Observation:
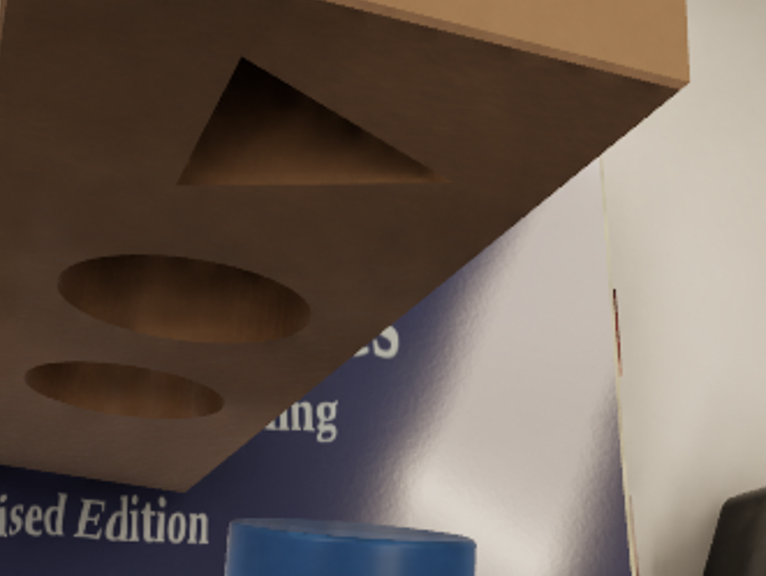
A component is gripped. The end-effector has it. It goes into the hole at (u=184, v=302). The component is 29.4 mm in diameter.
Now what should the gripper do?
Swing the component's back end 12.7° toward the camera, pivoting on its leading end. Shift the component 24.2 mm left and 6.0 mm away from the camera. Then slide it straight in.

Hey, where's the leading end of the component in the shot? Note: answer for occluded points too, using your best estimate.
[352, 529]

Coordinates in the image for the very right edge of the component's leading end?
[475, 538]

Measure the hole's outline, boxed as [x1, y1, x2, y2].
[56, 254, 312, 343]

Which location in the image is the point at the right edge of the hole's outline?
[312, 317]

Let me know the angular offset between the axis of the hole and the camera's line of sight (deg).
71.5

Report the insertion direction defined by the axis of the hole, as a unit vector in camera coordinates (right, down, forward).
[0.09, -0.89, 0.45]

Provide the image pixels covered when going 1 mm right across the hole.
7.5

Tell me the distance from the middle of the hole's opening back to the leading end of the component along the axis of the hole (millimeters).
27.6

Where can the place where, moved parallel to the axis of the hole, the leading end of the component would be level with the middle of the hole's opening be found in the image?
[370, 309]

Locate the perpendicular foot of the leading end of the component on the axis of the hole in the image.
[152, 515]
